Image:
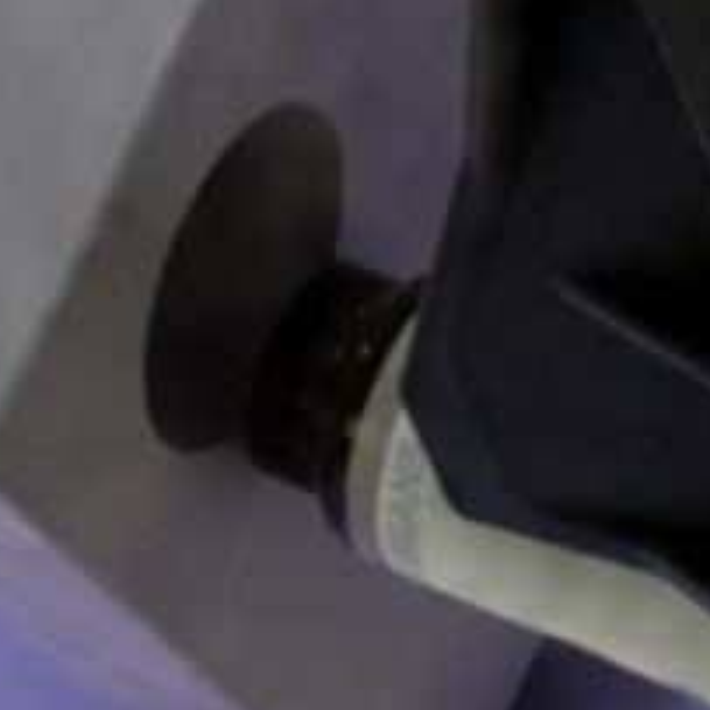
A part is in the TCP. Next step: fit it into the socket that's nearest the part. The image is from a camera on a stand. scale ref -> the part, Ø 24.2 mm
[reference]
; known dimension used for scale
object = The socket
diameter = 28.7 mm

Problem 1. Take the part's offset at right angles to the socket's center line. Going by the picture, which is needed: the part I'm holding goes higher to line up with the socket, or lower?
higher

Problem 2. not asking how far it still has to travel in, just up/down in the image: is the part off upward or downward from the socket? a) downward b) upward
a

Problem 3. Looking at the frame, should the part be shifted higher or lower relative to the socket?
Higher

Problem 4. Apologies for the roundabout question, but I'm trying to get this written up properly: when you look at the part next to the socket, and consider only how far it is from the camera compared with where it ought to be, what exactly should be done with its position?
Move it closer to the camera

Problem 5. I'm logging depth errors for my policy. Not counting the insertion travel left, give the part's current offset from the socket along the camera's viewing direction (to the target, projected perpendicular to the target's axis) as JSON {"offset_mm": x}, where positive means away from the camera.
{"offset_mm": 11}

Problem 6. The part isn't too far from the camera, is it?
Yes, it is.
